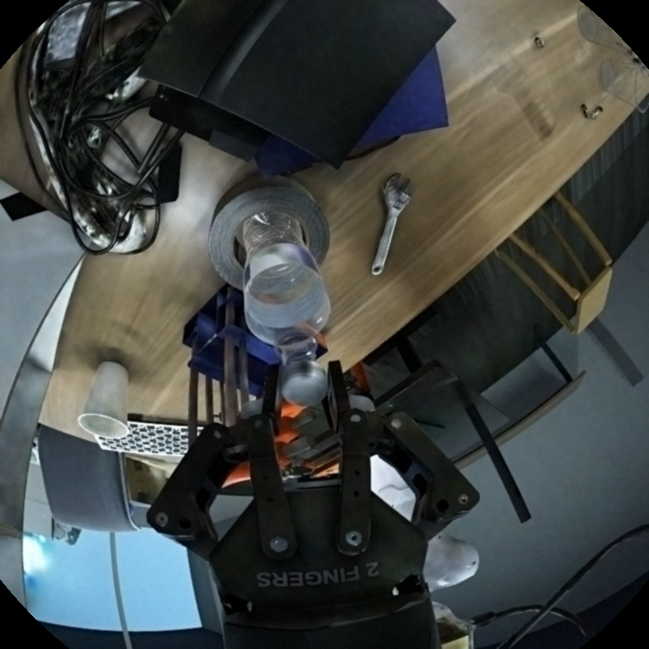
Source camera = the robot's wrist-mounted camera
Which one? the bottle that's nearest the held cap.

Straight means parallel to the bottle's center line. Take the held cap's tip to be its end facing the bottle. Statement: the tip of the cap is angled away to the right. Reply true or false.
true
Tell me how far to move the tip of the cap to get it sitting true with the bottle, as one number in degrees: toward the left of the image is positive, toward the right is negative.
8°
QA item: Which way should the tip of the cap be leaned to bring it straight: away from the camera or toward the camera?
The tip should be leaned 16° toward the camera.
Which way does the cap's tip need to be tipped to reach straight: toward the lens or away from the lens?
Toward the lens, by 16°.
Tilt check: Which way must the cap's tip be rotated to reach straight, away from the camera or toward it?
The tip must be rotated 16° toward the camera.
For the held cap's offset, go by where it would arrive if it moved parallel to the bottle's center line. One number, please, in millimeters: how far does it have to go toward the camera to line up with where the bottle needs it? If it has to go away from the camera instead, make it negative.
-3.5 mm
